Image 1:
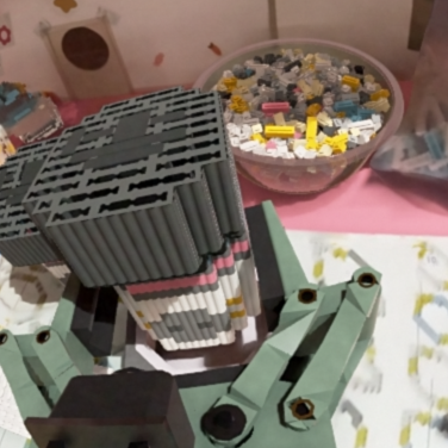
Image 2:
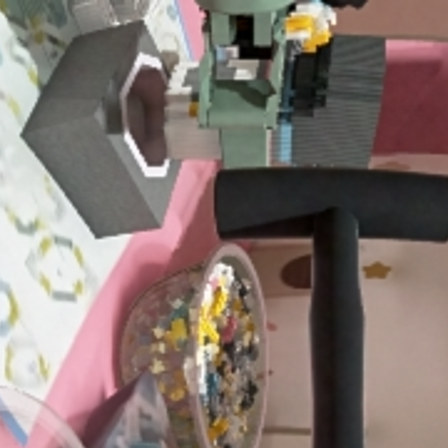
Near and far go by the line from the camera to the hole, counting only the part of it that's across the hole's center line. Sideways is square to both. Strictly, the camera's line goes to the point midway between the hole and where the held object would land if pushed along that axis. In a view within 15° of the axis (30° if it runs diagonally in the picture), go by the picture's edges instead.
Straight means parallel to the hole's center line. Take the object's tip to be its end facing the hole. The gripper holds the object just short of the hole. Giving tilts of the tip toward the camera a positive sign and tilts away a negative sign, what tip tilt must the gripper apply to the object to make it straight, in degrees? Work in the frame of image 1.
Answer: -12.3°
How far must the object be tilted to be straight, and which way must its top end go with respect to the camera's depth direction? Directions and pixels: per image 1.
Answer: 12.3 degrees, top end toward the camera
